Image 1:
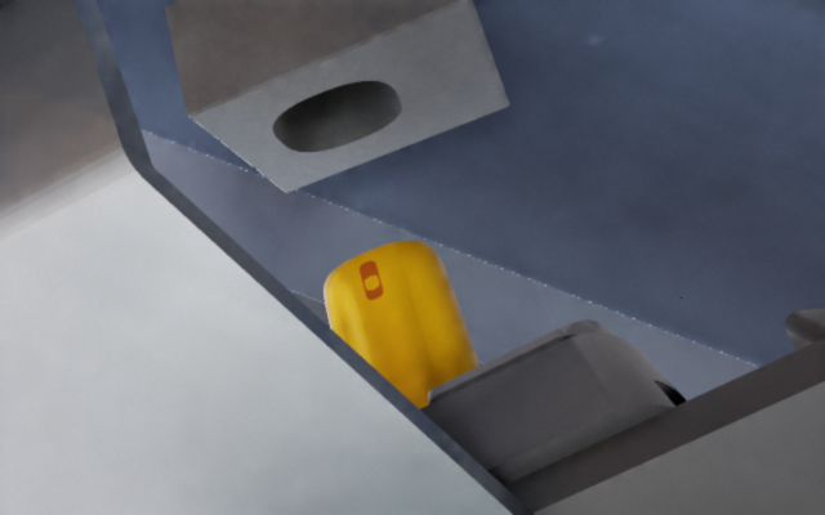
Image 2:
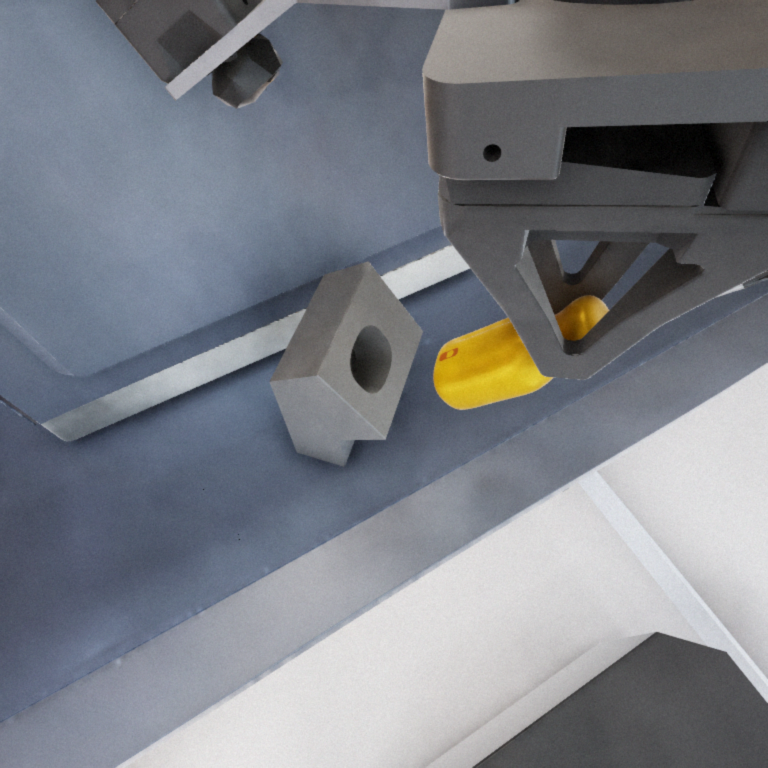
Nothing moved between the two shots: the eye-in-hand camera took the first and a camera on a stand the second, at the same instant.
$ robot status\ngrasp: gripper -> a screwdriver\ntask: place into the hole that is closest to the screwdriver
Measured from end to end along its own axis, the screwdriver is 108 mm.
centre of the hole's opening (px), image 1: (338, 118)
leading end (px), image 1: (381, 268)
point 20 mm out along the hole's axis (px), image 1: (361, 199)
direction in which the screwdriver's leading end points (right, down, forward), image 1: [-0.26, -0.81, 0.52]
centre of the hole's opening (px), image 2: (372, 359)
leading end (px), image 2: (450, 377)
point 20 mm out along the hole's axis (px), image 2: (411, 353)
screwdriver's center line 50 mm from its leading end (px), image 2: (567, 338)
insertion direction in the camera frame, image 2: [-0.78, 0.08, 0.62]
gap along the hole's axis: 31.3 mm
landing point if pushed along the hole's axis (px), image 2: (387, 383)
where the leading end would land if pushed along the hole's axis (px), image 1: (347, 147)

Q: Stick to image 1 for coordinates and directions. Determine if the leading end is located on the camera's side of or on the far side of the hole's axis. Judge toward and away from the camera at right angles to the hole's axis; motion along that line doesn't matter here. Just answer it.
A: far side

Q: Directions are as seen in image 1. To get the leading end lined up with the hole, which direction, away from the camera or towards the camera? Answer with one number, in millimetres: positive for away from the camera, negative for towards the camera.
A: -14.0

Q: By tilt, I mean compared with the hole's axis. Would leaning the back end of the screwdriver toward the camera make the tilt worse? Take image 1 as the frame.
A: Yes

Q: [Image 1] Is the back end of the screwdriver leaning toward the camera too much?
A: Yes
